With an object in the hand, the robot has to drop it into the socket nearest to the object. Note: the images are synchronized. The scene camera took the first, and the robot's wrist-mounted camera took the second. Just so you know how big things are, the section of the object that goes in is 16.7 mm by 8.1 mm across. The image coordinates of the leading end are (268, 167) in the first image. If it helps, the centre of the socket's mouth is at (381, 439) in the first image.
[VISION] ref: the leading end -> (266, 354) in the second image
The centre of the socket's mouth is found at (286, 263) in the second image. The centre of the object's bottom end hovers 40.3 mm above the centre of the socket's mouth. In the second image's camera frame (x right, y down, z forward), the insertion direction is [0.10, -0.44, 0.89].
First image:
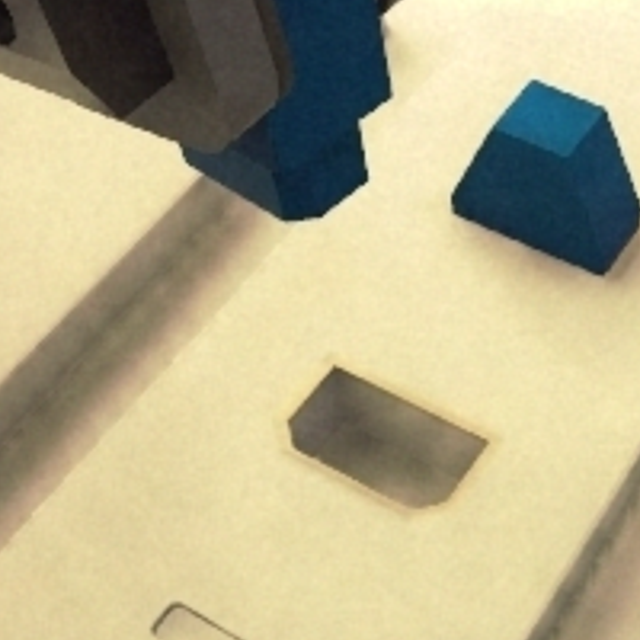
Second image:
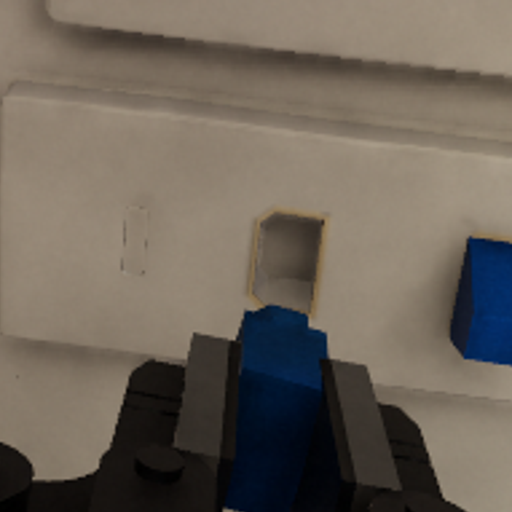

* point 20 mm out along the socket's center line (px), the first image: (368, 326)
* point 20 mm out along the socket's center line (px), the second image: (281, 322)
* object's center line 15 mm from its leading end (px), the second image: (265, 405)
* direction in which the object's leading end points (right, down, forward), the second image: [0.05, -0.34, 0.94]
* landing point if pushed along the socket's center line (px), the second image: (278, 229)
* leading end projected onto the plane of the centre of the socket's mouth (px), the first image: (316, 427)
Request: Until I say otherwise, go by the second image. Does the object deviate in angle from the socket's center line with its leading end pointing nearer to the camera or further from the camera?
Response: further
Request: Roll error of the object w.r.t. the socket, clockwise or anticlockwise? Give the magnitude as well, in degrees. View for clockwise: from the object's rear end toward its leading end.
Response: clockwise, 11°
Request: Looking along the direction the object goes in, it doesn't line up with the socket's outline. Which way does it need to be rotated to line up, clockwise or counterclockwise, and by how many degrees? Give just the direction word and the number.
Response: counterclockwise 11
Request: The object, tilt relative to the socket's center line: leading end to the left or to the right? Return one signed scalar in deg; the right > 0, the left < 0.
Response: -2
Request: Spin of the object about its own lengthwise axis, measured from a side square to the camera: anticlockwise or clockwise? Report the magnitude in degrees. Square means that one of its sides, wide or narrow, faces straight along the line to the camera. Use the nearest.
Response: clockwise, 16°
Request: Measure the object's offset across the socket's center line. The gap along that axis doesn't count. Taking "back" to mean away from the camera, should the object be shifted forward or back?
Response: back
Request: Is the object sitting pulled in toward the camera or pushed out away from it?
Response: Pulled in toward the camera, 7.0 mm.
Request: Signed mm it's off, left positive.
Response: 2.0 mm
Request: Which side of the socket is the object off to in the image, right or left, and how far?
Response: Left, 2.0 mm
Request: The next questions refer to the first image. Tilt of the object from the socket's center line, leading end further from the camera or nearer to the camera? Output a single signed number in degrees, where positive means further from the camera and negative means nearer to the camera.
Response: -6
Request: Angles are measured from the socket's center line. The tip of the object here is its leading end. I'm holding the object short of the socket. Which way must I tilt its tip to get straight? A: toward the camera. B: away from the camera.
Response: B
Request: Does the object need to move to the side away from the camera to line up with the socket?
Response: No
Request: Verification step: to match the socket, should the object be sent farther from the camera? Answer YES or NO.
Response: NO
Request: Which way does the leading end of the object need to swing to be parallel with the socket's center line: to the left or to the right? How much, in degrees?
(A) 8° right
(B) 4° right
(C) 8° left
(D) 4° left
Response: D
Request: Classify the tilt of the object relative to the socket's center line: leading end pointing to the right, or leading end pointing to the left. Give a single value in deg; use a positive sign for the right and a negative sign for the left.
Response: 4
